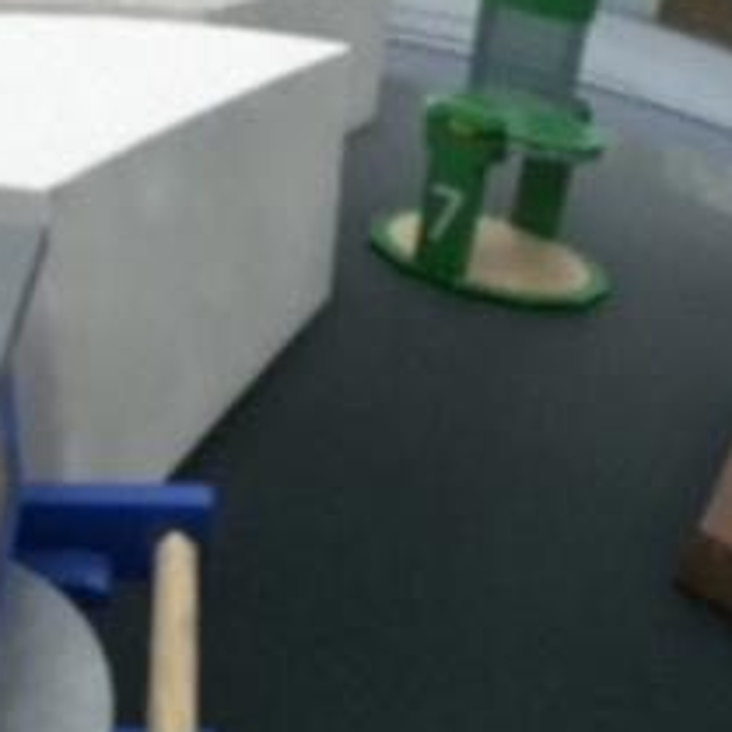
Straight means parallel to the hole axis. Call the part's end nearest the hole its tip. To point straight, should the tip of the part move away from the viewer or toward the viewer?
toward
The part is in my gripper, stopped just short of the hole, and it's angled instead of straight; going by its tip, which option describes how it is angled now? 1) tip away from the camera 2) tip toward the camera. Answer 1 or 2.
1
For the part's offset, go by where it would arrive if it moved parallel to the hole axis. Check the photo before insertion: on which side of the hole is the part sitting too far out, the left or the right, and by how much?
The right, 3.2 mm
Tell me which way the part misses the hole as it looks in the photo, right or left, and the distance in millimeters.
Right, 3.2 millimeters
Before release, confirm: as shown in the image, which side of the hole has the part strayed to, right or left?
Right
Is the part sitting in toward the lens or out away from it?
in
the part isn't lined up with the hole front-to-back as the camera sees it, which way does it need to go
back, away from the camera
